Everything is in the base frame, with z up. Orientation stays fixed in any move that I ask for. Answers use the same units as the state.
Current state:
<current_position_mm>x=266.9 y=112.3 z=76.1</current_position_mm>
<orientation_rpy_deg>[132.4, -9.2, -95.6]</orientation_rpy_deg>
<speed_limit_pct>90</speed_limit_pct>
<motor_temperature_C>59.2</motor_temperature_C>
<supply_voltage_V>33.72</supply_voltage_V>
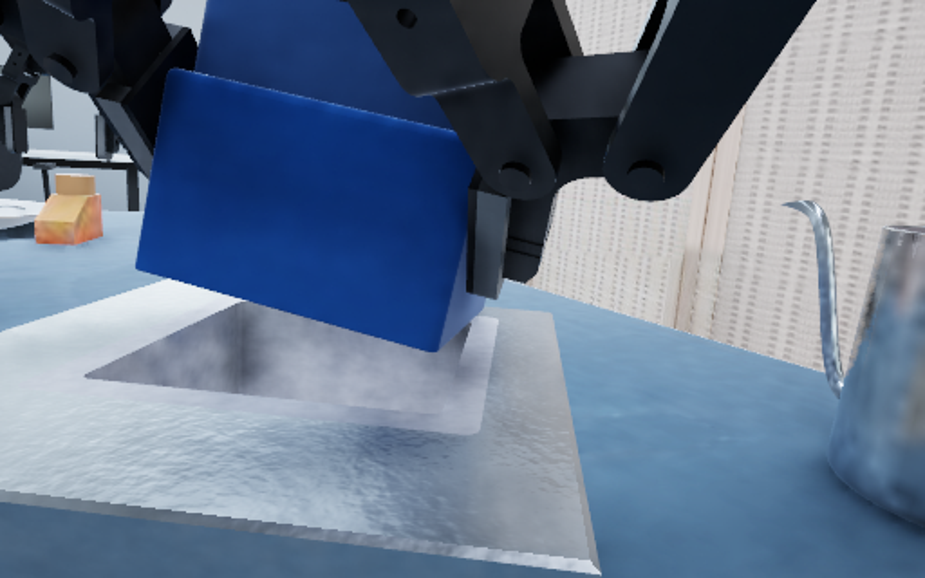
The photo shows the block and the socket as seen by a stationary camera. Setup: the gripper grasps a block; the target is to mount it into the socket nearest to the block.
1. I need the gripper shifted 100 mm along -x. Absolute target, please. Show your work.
Now at x=266.9 y=112.3 z=76.1
Move by x=-100.0 y=0.0 z=0.0
x: 266.9 - 100.0 = 166.9
y: 112.3 + 0.0 = 112.3
z: 76.1 + 0.0 = 76.1
Answer: x=166.9 y=112.3 z=76.1
